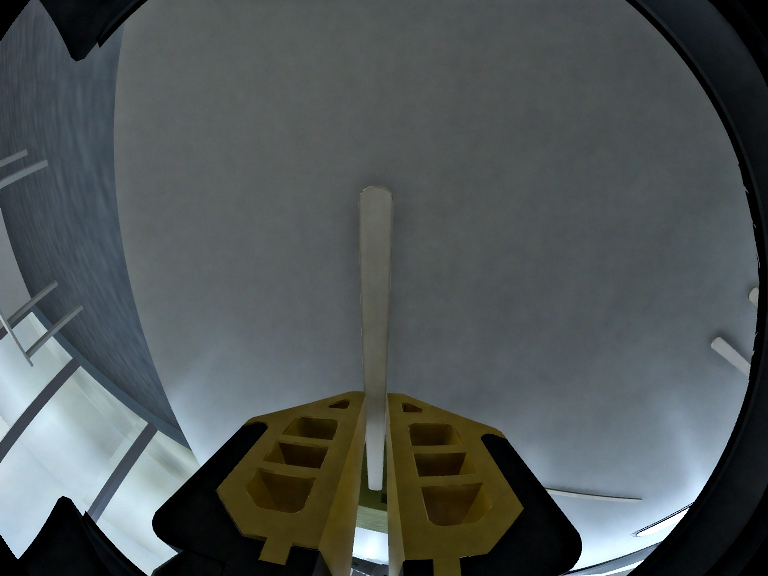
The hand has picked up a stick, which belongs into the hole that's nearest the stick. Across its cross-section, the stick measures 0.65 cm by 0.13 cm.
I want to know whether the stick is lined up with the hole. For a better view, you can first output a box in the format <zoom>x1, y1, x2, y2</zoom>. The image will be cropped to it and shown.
<zoom>330, 450, 430, 550</zoom>
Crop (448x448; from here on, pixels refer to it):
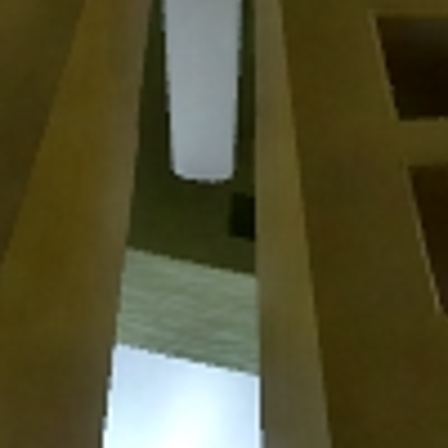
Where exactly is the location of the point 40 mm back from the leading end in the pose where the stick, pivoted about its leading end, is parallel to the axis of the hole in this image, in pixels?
x=200, y=24
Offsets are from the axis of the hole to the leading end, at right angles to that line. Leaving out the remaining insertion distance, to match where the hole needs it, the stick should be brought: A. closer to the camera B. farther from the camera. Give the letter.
A
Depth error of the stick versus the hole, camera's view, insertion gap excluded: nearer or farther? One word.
farther
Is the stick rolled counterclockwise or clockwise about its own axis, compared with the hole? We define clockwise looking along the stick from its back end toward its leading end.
counterclockwise
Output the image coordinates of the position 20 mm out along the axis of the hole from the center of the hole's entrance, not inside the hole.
x=273, y=163
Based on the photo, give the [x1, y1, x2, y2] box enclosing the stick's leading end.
[177, 169, 229, 183]
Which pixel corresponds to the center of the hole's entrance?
x=267, y=221
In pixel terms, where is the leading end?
x=203, y=176
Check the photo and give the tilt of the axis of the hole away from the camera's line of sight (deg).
18°
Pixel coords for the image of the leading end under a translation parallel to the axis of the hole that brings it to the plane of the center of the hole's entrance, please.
x=203, y=196
